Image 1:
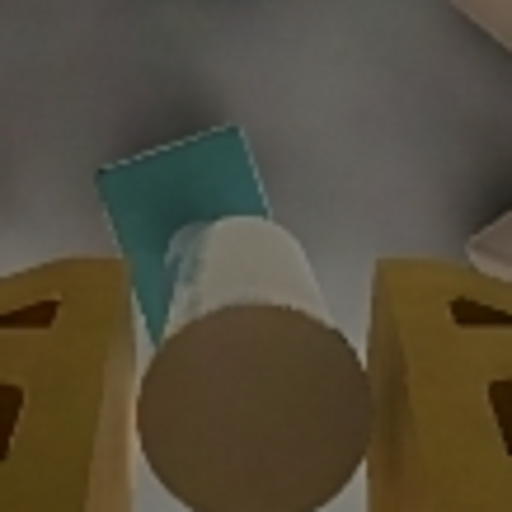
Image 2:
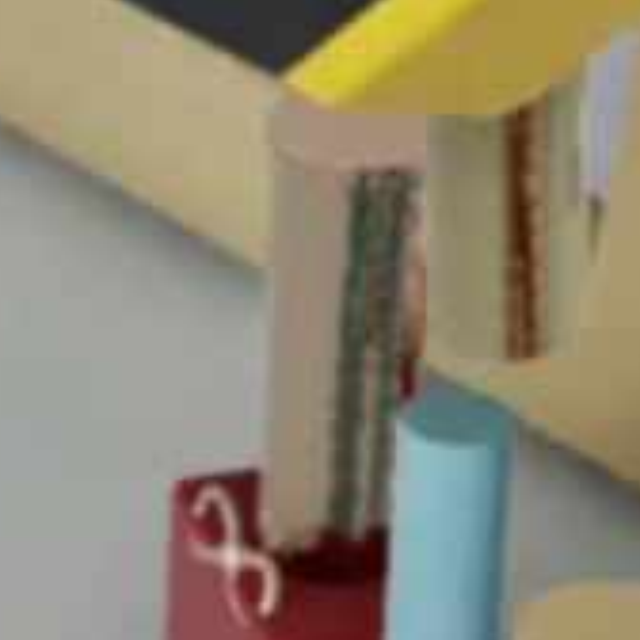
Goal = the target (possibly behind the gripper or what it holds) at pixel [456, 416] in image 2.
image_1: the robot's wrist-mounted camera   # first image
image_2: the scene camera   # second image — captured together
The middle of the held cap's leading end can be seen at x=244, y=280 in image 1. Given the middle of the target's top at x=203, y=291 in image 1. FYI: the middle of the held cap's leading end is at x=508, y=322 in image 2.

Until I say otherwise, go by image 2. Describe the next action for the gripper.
Swing the held cap's back end 5 degrees right, pivoting on its leading end. Move the held cap 3.5 mm left and 2.8 mm away from the camera. Then guide it straight on.
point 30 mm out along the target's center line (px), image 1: x=204, y=335
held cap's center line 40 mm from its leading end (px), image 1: x=253, y=397
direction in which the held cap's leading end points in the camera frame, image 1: [-0.02, 0.01, 1.00]
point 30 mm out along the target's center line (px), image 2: x=480, y=82
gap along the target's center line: 10.5 mm
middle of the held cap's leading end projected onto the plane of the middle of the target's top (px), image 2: x=499, y=437
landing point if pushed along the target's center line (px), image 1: x=240, y=268
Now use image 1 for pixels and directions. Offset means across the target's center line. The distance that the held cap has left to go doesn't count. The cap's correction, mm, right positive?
-3.9 mm
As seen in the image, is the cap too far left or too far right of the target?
Too far right
